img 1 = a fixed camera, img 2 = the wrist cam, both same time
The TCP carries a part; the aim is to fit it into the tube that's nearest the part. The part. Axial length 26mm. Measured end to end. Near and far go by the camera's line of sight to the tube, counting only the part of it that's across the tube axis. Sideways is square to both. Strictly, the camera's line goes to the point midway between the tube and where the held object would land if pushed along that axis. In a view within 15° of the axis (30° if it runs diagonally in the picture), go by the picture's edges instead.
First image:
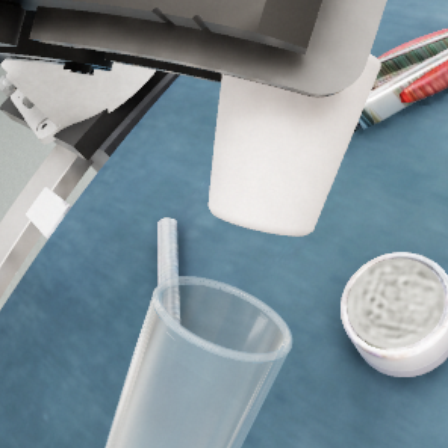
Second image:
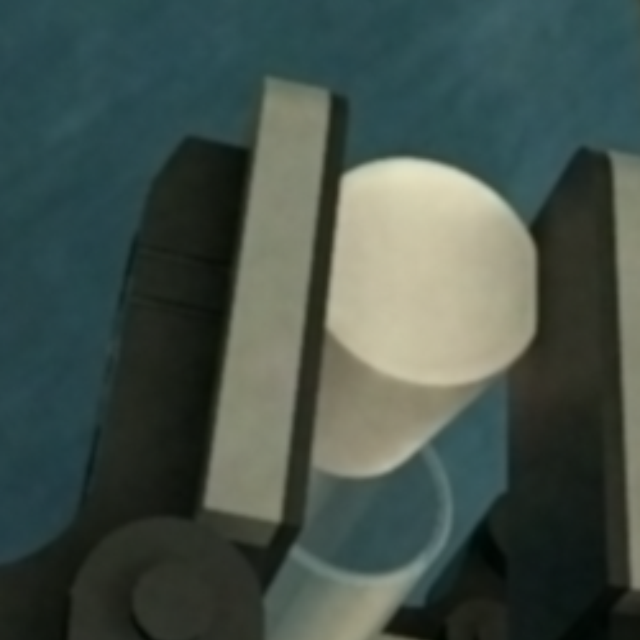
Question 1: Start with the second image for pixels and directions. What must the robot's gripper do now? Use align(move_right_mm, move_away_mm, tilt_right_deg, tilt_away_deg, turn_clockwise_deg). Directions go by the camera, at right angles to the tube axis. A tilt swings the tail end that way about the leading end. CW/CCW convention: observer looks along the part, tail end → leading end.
align(4.5, 2.6, 0, 11, 0)
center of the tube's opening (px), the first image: (225, 312)
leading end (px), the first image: (260, 221)
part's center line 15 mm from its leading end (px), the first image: (285, 118)
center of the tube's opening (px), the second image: (352, 481)
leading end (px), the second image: (346, 400)
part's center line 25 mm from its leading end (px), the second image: (420, 272)
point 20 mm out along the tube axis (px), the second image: (427, 365)
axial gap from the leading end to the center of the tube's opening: 12.9 mm
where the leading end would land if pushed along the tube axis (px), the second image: (301, 474)
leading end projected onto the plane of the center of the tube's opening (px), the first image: (227, 297)
